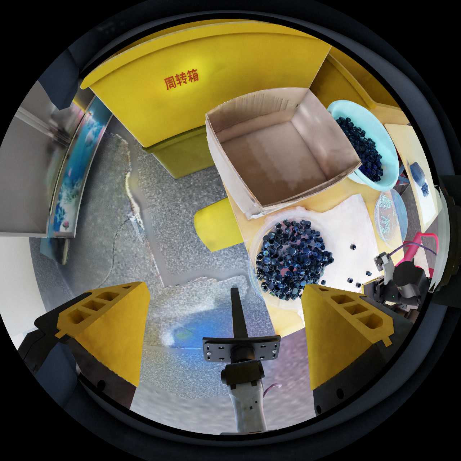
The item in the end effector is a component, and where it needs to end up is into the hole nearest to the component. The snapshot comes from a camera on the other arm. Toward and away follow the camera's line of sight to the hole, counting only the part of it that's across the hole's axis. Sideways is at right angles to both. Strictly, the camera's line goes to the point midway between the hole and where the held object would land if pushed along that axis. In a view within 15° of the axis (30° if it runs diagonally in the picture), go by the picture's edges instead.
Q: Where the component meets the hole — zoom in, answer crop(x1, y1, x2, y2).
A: crop(310, 230, 410, 330)
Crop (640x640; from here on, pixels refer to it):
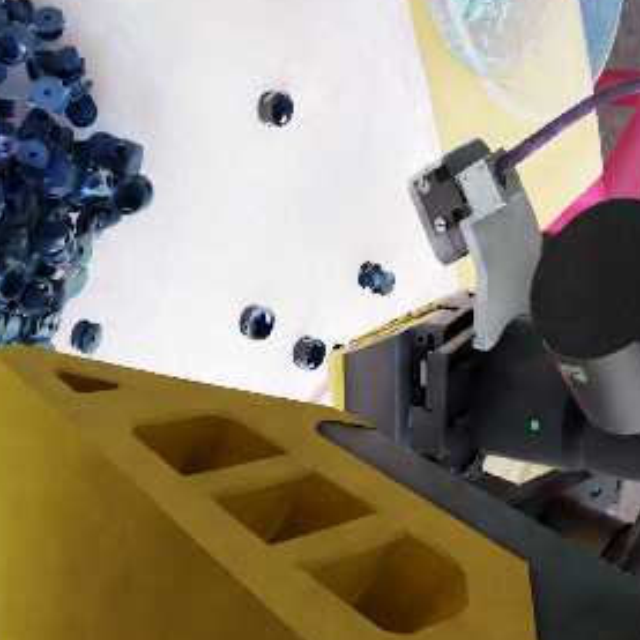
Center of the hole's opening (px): [315, 355]
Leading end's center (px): [335, 356]
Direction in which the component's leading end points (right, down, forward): [-0.15, 0.06, 0.99]
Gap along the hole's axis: 15.3 mm
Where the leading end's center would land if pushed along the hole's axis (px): [315, 349]
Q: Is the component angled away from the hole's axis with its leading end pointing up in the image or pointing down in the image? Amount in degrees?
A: Unclear from this view: somewhere between 11° up and 19° down. A closer look or another angle would help.
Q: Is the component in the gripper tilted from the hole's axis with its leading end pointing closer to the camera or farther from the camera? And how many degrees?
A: Unclear from this view: probably between 15° closer and 15° farther. I'd look again from closer, or from another side.
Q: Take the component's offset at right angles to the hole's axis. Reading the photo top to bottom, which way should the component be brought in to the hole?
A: Toward the bottom
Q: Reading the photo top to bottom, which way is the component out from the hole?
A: Toward the top
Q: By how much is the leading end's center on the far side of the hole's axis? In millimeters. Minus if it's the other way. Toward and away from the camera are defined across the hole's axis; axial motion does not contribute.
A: -1.9
